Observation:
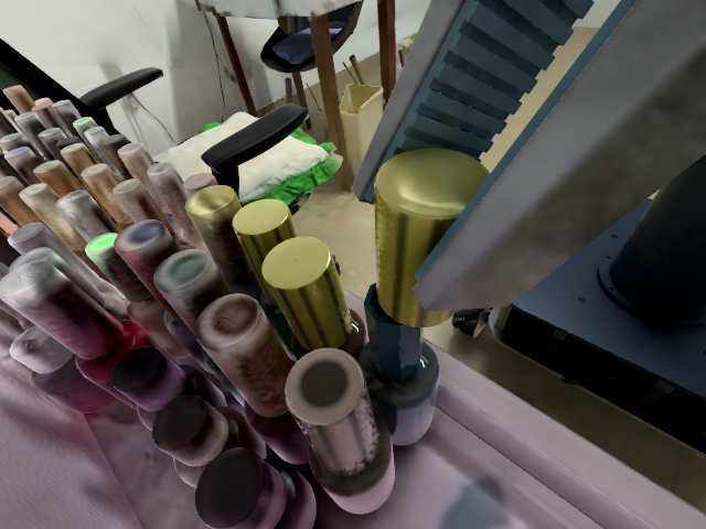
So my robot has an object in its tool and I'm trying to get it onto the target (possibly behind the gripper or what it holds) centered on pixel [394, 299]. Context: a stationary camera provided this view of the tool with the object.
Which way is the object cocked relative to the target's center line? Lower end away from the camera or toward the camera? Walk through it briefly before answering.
Lower end at (417, 291)
30 mm back along its center line: (430, 201)
If it were straight, that would be at (422, 194)
The difference has a component of 6.9 px toward the camera
At about 3.14 px/mm, that's 6.9 / 3.14 = 2.2 mm
Its rear end leans asin(2.2 / 30) = 4° that way, so its lower end points away from the camera
Answer: away

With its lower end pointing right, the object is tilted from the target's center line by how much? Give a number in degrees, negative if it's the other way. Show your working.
Lower end at (417, 291)
30 mm back along its center line: (430, 201)
If it were straight, that would be at (422, 194)
The difference has a component of 7.7 px right
At about 5.41 px/mm, that's 7.7 / 5.41 = 1.4 mm
Its rear end leans asin(1.4 / 30) = 3° that way, so its lower end points left
Answer: -3
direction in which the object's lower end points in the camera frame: [0.07, 0.63, 0.77]
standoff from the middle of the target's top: 2.5 mm
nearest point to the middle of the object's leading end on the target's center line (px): (394, 293)
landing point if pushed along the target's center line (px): (417, 297)
